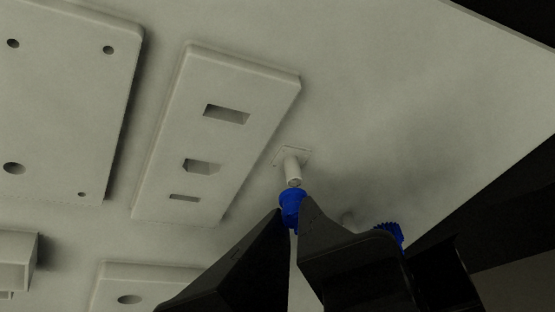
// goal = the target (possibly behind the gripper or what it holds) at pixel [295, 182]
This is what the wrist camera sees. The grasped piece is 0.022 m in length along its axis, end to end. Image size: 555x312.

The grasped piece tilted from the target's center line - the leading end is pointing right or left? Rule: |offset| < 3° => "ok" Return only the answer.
ok
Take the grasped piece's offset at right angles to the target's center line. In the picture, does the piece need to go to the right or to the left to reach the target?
It needs to go to the right.
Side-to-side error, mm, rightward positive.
-2.4 mm
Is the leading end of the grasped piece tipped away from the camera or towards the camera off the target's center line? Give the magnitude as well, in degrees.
7° away
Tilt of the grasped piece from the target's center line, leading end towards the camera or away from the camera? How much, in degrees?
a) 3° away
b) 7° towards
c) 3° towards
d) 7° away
d
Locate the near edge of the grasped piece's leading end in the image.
(291, 187)
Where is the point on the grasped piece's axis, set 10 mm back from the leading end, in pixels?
(295, 212)
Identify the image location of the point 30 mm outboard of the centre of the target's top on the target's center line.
(305, 234)
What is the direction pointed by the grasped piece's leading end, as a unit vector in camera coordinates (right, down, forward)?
[-0.08, -0.68, 0.73]
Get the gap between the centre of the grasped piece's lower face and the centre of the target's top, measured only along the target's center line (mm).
8.1
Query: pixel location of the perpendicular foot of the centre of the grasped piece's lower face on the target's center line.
(297, 195)
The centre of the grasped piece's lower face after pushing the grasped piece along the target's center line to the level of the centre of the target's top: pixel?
(290, 183)
